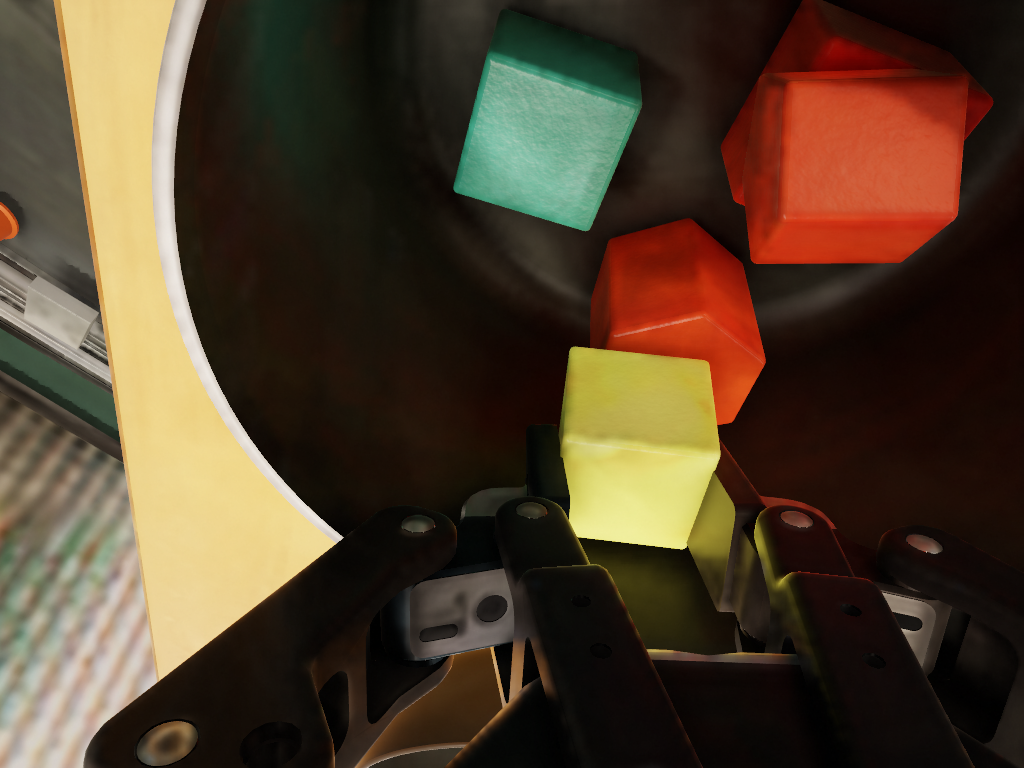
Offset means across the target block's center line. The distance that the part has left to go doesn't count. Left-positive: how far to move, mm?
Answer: -11.2 mm

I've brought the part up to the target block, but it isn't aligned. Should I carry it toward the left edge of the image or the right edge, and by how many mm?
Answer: The right edge, 11.2 mm

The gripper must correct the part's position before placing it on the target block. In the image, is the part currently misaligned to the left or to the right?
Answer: To the left
